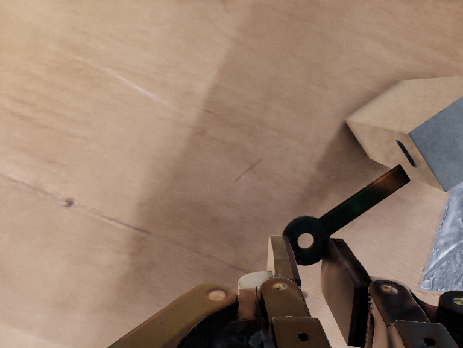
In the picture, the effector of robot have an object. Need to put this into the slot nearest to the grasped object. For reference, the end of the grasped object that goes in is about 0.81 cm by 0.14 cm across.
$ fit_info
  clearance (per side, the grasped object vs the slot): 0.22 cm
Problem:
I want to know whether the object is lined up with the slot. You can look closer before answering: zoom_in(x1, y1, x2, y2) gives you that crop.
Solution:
zoom_in(320, 110, 460, 250)
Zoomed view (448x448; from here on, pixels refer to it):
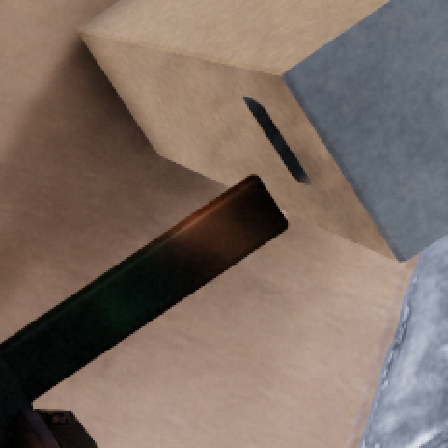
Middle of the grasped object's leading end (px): [274, 198]
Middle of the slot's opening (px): [277, 140]
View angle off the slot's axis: 76°
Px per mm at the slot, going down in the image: 8.9
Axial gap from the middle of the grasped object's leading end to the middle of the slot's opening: 3.6 mm
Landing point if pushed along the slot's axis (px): [301, 181]
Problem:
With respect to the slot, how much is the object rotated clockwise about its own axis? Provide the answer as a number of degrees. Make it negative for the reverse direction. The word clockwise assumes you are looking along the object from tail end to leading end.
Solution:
1
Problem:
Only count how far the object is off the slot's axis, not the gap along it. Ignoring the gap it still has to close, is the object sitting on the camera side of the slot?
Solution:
No
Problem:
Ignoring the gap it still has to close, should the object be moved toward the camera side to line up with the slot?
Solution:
Yes
